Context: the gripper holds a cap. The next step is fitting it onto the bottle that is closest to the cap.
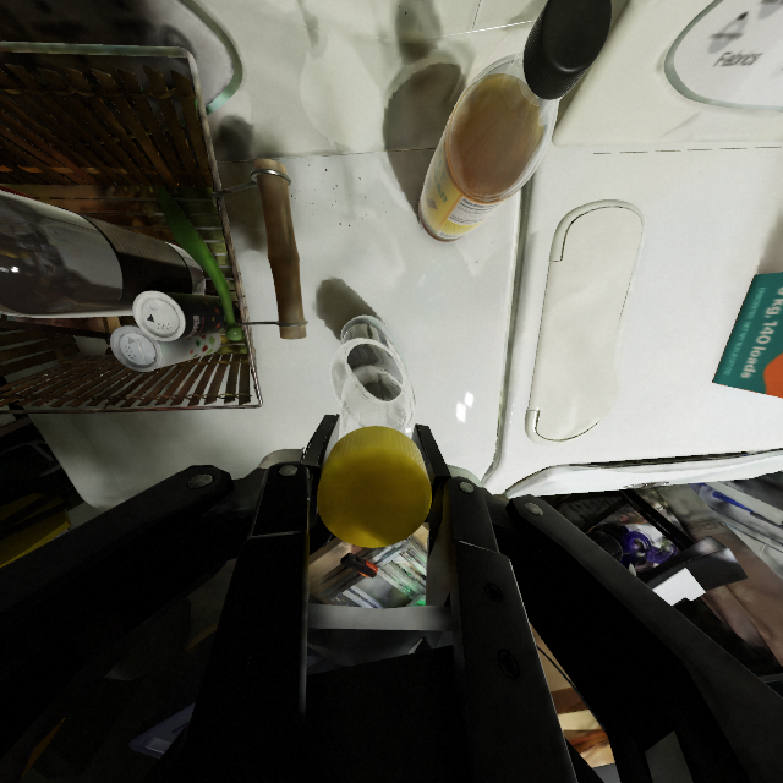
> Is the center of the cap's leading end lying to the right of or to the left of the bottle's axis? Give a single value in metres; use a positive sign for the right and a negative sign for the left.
0.0002

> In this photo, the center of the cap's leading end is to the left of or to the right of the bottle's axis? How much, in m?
Right, 0.0002 m

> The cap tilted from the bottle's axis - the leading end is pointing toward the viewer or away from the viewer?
Away

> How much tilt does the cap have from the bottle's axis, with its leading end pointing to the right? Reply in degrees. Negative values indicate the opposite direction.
0

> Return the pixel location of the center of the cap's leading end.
[375, 470]

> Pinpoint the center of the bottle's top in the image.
[375, 454]

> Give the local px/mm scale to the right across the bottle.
2.5

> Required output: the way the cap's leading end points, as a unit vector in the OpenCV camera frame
[-0.06, -0.26, 0.96]

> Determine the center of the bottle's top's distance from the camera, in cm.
9.9 cm

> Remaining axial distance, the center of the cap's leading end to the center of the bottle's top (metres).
0.0111 m

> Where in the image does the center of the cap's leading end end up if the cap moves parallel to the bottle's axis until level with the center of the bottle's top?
[375, 452]

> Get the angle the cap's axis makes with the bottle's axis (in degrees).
3 degrees
